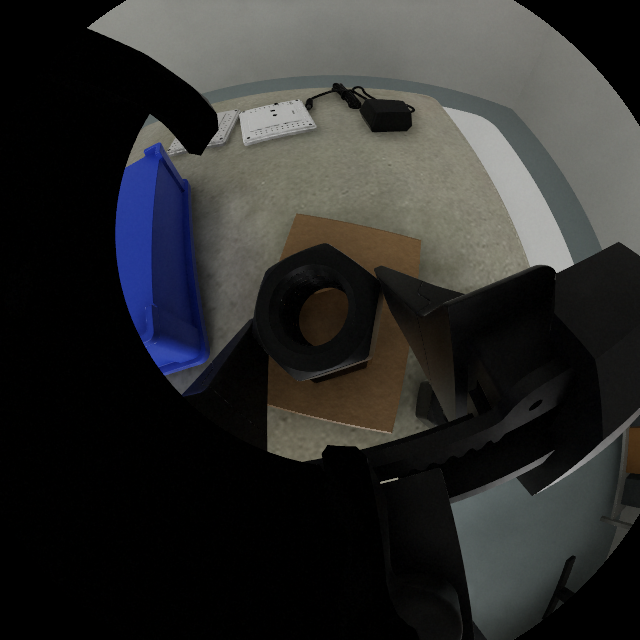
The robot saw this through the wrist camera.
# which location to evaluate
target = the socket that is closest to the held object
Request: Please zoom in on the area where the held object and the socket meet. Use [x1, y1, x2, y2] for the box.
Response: [230, 240, 420, 430]
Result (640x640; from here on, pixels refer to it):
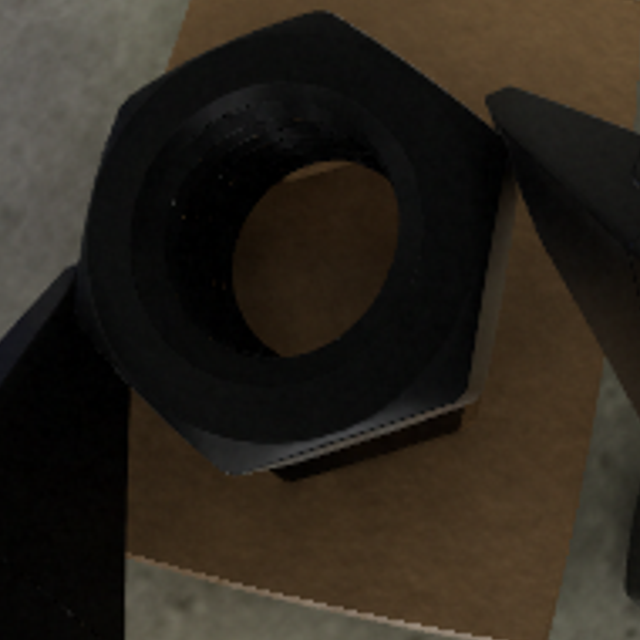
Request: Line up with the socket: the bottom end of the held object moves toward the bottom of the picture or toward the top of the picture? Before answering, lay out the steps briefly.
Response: Leading end at [330, 265], socket at [331, 293]
Gap along the axis ≈ 13.5 mm
Pushed straight in, it lands at [329, 287]
Its miss has a component of 6.4 px toward the top of the picture
Scale that way ≈ 5.75 px/mm
Offset = 6.4 / 5.75 = 1.1 mm
Answer: Down
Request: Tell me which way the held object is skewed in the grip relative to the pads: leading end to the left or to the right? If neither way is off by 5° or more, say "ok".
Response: ok
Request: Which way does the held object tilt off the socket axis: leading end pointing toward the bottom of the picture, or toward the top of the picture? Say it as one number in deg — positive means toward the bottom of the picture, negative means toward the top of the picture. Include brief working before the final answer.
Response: Leading end at [330, 265]
20 mm back along its center line: [291, 243]
If it were straight, that would be at [332, 224]
The difference has a component of 16.2 px toward the bottom of the picture
At about 7.22 px/mm, that's 16.2 / 7.22 = 2.2 mm
Its top leans asin(2.2 / 20) = 6° that way, so its leading end points toward the top of the picture
Answer: -6
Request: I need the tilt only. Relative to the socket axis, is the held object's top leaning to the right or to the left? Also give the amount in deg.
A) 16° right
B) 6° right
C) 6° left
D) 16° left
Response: D
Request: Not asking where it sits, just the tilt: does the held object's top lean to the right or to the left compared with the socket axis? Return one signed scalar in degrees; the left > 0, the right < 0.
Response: 16
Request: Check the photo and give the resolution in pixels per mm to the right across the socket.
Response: 5.9
